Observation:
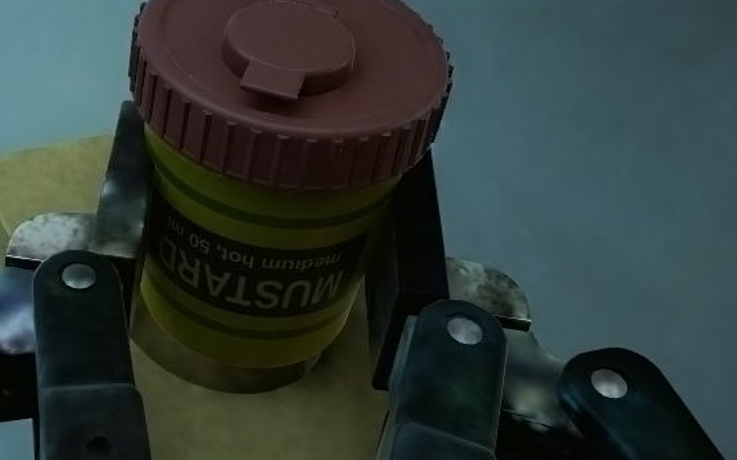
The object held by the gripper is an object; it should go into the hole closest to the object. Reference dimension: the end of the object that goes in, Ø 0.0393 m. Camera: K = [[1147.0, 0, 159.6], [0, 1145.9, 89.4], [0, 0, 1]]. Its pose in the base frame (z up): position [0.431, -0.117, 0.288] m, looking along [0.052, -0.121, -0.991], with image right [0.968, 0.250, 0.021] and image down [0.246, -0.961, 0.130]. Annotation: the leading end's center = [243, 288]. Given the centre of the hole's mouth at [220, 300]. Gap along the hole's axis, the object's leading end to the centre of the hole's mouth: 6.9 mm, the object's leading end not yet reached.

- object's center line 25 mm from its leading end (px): [264, 183]
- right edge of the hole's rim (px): [324, 344]
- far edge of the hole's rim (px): [249, 231]
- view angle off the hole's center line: 44°
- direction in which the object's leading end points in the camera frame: [-0.10, 0.80, 0.59]
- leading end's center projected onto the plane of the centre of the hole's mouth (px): [233, 313]
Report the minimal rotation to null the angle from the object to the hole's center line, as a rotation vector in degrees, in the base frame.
[1, 4, -7]
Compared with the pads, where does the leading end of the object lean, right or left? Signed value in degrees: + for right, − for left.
0
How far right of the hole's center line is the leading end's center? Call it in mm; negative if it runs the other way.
3.0
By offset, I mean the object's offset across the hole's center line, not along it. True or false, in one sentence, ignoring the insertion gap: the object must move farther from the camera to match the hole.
True, it must move farther from the camera.
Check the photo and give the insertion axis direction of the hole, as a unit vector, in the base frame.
[0.00, -0.86, -0.51]
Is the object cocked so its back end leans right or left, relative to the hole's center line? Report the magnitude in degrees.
left, 8°
